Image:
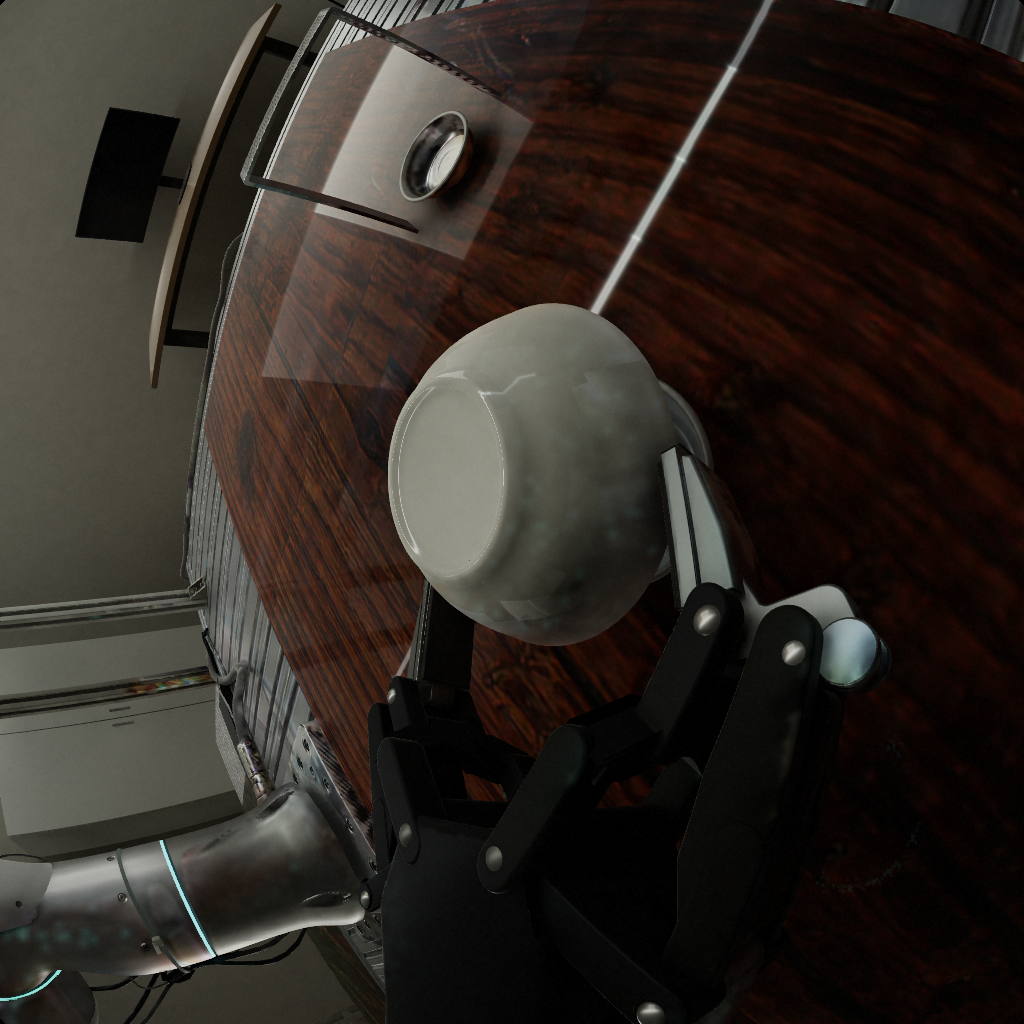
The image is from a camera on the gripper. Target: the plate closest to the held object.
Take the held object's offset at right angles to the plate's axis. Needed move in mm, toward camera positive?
5.3 mm
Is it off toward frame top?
Yes
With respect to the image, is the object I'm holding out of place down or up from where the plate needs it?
up
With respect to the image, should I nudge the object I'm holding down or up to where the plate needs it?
down
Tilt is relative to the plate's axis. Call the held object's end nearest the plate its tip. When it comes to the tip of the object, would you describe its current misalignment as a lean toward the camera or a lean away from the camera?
Toward
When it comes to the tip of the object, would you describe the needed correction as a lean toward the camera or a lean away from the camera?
Away
